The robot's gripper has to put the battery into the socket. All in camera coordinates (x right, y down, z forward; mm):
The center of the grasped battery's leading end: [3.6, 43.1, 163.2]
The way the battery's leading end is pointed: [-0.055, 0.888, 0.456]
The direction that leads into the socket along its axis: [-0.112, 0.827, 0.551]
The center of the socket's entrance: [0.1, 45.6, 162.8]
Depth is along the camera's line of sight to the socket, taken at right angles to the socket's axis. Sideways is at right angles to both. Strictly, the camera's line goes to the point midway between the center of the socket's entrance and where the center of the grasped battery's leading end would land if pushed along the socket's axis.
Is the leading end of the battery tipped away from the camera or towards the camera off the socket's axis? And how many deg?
6 degrees towards
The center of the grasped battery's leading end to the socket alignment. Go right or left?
Left
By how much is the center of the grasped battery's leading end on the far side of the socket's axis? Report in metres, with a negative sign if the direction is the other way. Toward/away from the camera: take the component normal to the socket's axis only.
0.0022
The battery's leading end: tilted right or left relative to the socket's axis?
Right
